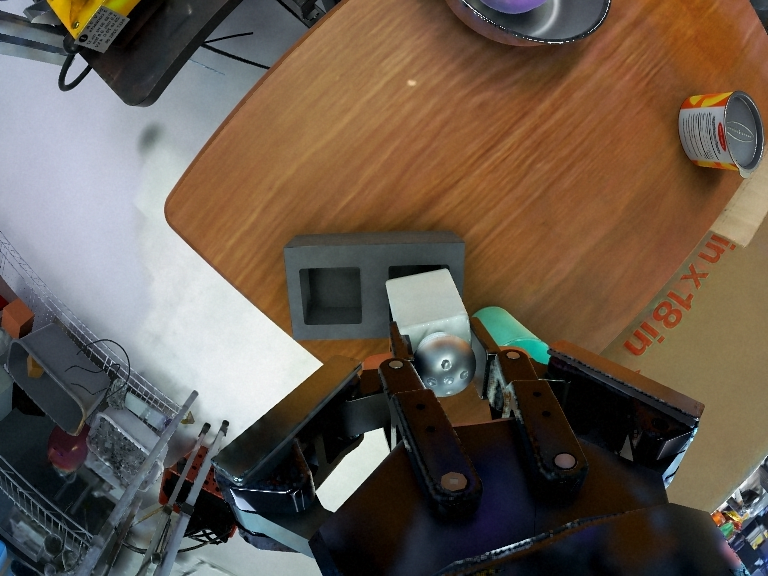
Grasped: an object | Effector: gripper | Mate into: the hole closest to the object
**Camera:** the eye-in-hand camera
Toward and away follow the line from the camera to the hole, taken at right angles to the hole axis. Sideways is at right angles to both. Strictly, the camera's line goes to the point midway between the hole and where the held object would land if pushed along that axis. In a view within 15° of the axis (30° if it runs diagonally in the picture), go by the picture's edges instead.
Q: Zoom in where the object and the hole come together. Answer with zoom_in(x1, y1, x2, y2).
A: zoom_in(300, 200, 500, 400)
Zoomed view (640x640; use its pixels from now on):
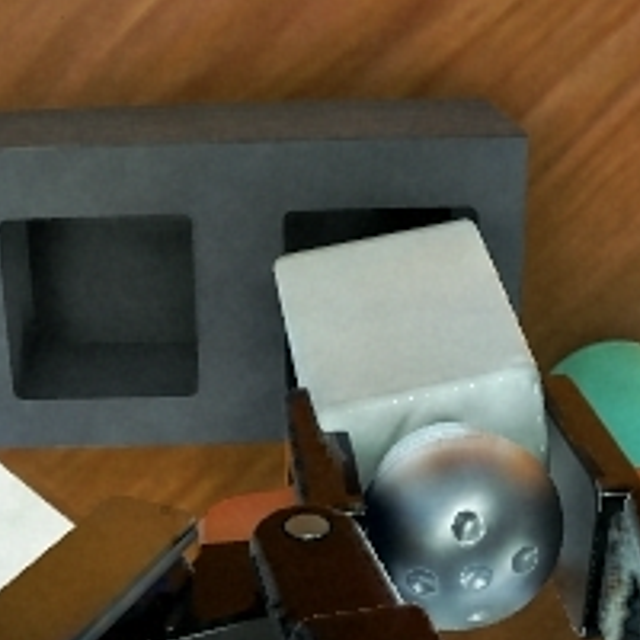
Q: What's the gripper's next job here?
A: Roll the object 10° clockwise, as seen from its tail end. Then slide it straight in.
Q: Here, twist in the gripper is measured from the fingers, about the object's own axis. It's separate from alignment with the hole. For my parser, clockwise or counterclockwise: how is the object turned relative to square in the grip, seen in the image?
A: counterclockwise
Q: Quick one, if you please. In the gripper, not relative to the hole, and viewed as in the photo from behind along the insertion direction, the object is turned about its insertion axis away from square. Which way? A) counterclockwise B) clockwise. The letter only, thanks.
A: A
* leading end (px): [390, 330]
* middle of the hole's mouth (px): [381, 301]
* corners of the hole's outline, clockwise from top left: [282, 210], [478, 205], [472, 386], [285, 393]
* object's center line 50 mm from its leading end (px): [436, 463]
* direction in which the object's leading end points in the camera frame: [-0.03, -0.32, 0.95]
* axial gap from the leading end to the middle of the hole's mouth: 15.5 mm
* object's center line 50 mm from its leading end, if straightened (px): [435, 461]
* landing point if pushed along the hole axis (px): [379, 300]
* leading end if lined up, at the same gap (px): [391, 331]
